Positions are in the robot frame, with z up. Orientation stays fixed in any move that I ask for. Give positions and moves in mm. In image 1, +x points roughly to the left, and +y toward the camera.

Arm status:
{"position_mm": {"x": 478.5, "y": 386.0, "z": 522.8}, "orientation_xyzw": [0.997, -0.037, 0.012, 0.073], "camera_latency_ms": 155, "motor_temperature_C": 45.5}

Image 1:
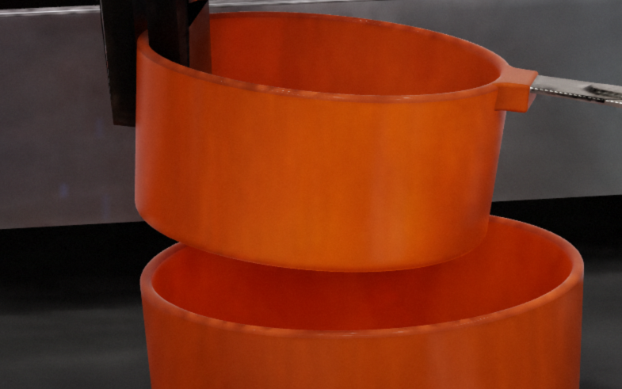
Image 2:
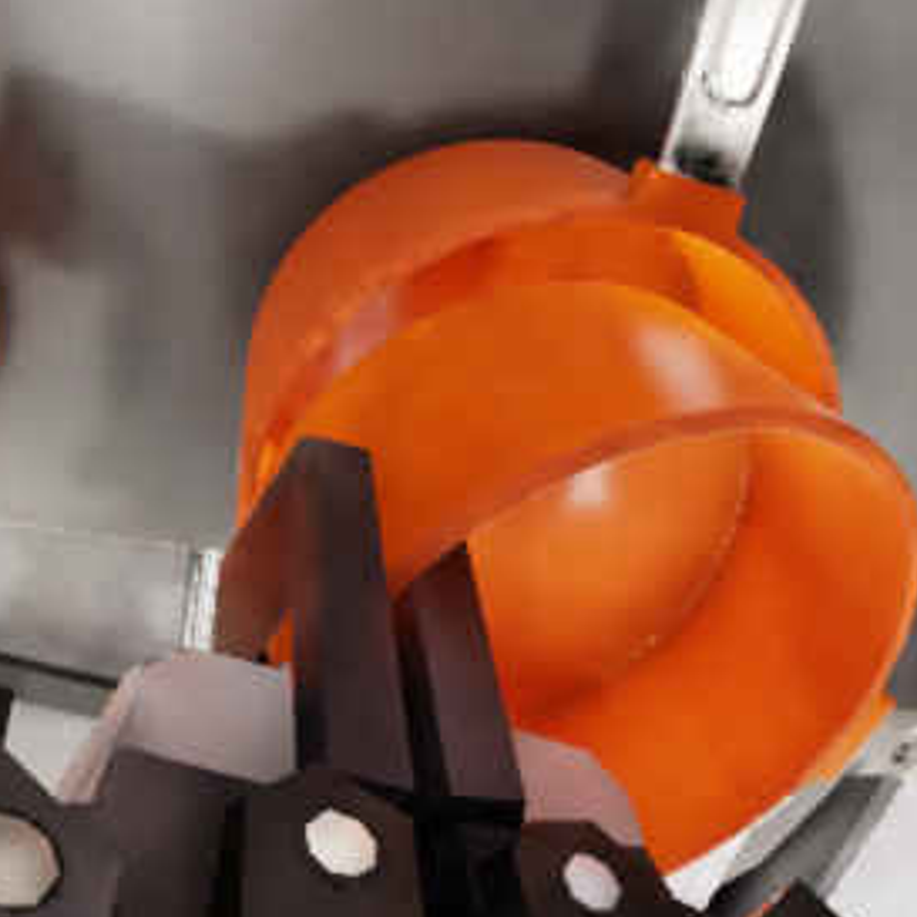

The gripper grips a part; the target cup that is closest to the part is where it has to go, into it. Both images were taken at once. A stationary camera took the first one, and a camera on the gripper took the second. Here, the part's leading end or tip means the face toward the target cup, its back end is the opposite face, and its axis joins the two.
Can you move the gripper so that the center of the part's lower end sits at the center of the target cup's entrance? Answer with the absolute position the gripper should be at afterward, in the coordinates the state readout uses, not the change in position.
{"x": 468.6, "y": 385.9, "z": 513.3}
